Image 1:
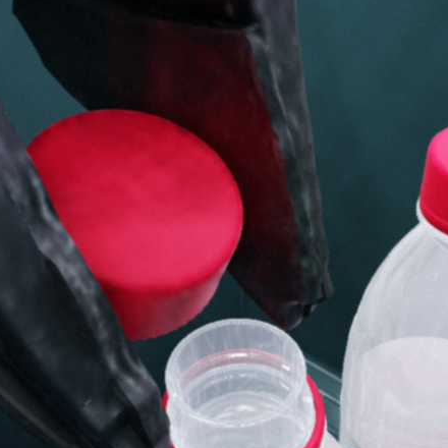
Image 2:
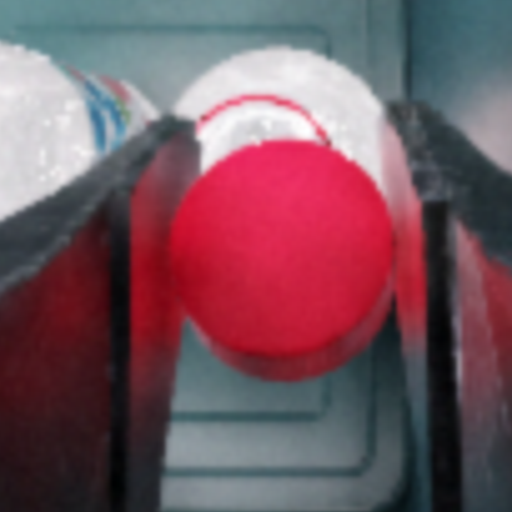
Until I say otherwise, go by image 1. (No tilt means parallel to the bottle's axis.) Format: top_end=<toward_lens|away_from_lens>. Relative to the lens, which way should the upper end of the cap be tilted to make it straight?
top_end=away_from_lens

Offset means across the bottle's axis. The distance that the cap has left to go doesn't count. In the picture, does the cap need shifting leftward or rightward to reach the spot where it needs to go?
It needs shifting rightward.

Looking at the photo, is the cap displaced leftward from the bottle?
Yes

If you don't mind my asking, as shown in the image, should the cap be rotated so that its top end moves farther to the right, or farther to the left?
Its top end should move 18° farther to the left.

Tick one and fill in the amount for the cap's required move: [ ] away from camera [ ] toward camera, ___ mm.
Toward camera, 5.2 mm
